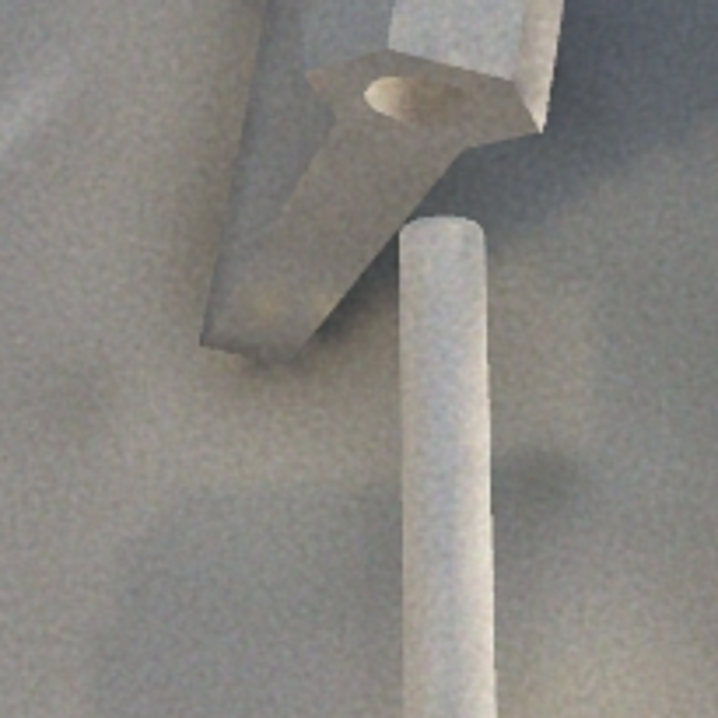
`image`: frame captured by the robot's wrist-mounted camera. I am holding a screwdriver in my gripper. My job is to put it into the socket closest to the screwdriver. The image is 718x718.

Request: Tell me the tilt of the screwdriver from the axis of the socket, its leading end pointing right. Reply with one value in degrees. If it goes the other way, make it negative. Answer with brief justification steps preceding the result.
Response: Leading end at (441, 227)
20 mm back along its center line: (450, 609)
If it were straight, that would be at (378, 607)
The difference has a component of 71.4 px right
At about 20.47 px/mm, that's 71.4 / 20.47 = 3.5 mm
Its tail end leans asin(3.5 / 20) = 10° that way, so its leading end points left
Answer: -10
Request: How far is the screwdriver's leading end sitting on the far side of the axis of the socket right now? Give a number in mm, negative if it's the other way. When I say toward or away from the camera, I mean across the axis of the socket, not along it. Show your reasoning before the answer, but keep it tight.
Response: Leading end at (441, 227), socket at (423, 102)
Gap along the axis ≈ 7.7 mm
Pushed straight in, it lands at (464, 91)
Its miss has a component of 18.0 px towards the camera
Scale that way ≈ 7.18 px/mm
Offset = 18.0 / 7.18 = 2.5 mm
Answer: -2.5
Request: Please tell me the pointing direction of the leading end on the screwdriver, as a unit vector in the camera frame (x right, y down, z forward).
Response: [-0.04, -0.94, 0.34]
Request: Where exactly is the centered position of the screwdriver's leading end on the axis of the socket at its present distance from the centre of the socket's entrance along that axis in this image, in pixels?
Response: (399, 236)
